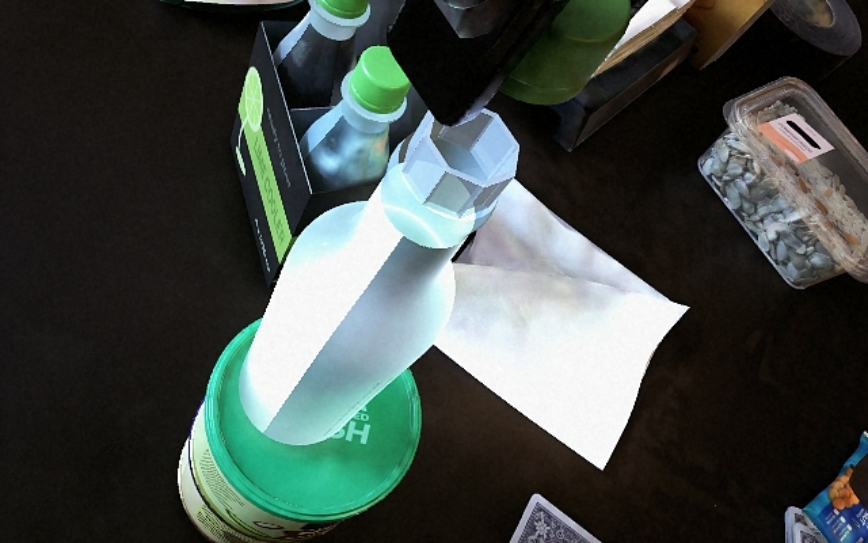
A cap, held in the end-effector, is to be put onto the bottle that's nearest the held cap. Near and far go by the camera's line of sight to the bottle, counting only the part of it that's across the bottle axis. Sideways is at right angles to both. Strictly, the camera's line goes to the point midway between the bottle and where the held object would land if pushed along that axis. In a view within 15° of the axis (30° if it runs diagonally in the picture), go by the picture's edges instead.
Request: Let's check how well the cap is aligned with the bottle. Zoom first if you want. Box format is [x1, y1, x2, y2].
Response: [380, 0, 650, 270]
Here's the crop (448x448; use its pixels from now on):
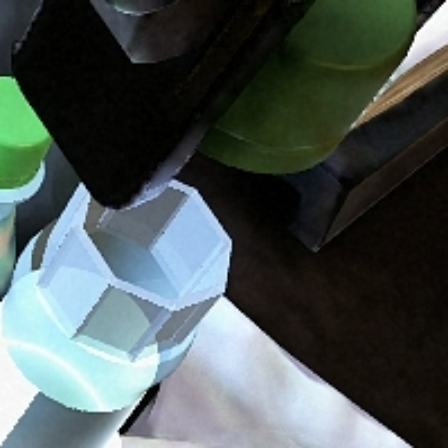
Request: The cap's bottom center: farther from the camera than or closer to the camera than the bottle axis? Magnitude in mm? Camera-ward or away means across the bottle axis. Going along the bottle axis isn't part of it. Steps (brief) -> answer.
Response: Bottom at (236, 76), bottle at (154, 234)
Gap along the axis ≈ 20.9 mm
Pushed straight on, it lands at (157, 192)
Its miss has a component of 36.2 px farther from the camera
Scale that way ≈ 5.55 px/mm
Offset = 36.2 / 5.55 = 6.5 mm
Answer: Farther, 6.5 mm
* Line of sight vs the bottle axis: 46°
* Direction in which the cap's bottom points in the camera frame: [-0.33, 0.43, 0.84]
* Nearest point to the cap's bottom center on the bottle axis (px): (235, 120)
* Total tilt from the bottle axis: 3°
